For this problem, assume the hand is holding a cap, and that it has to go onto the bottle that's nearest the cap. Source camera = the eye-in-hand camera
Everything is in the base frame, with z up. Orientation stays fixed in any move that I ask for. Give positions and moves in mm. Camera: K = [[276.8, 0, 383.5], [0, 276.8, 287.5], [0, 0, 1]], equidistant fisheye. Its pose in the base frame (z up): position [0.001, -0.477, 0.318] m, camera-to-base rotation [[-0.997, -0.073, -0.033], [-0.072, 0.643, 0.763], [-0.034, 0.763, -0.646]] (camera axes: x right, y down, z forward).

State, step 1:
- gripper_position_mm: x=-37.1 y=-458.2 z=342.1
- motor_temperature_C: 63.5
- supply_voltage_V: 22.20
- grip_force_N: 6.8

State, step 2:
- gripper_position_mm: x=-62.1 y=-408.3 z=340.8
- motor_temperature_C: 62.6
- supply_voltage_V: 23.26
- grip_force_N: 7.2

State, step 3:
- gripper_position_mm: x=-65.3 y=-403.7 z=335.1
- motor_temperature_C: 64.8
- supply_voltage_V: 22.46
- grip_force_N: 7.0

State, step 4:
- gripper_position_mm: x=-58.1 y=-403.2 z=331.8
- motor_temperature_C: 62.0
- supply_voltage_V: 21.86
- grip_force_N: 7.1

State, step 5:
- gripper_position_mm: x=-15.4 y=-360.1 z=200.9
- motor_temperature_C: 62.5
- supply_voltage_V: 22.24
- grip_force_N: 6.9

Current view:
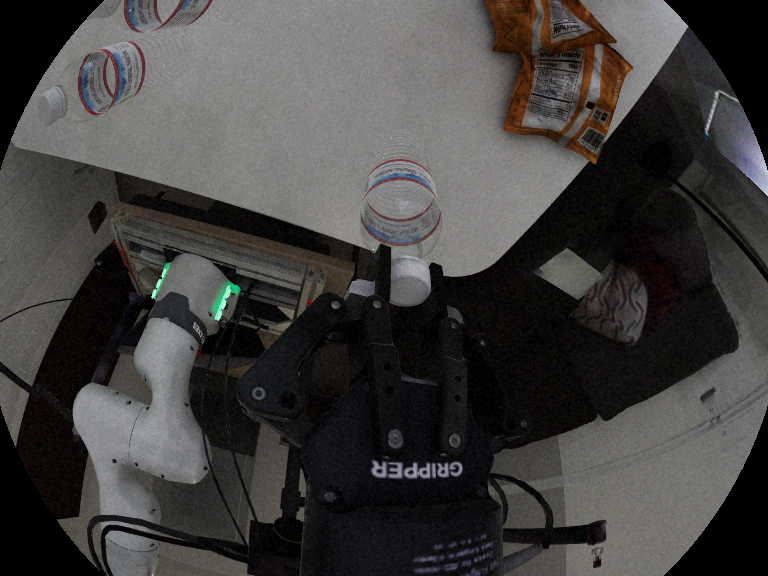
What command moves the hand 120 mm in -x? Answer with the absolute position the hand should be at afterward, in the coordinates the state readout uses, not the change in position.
x=-135.4 y=-360.1 z=200.9
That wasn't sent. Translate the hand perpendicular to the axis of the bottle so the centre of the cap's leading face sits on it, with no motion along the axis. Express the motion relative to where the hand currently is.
x=1.4 y=7.4 z=0.0
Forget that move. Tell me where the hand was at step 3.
x=-65.3 y=-403.7 z=335.1
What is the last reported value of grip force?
6.9 N
